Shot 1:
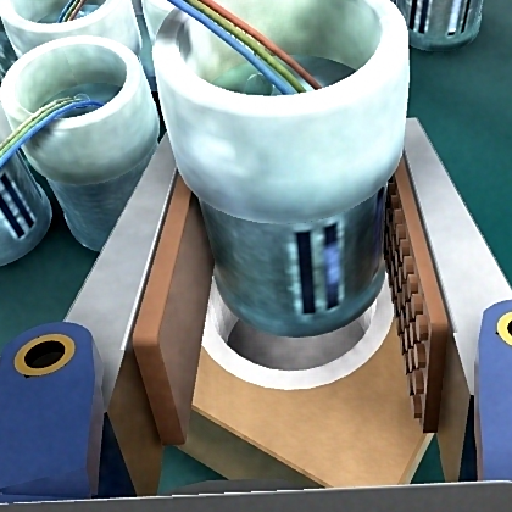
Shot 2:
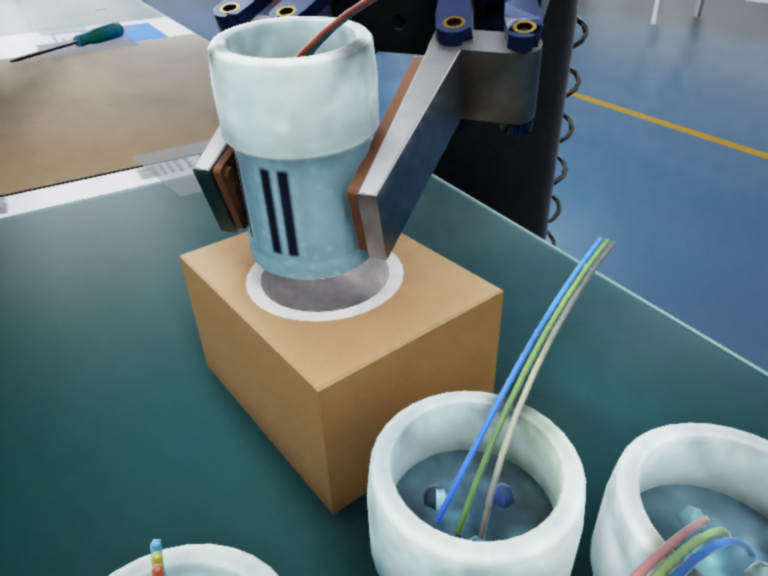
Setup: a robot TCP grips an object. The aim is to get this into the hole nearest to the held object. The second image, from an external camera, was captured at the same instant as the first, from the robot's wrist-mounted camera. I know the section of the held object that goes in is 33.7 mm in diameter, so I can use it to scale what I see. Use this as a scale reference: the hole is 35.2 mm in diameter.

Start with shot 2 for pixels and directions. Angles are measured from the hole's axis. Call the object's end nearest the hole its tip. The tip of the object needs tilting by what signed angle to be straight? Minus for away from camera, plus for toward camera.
+4°
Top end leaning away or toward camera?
toward
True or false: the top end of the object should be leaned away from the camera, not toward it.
True
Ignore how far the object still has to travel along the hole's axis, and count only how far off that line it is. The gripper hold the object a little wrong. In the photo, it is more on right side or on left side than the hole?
Left side
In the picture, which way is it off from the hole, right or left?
left
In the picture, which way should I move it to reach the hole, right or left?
right
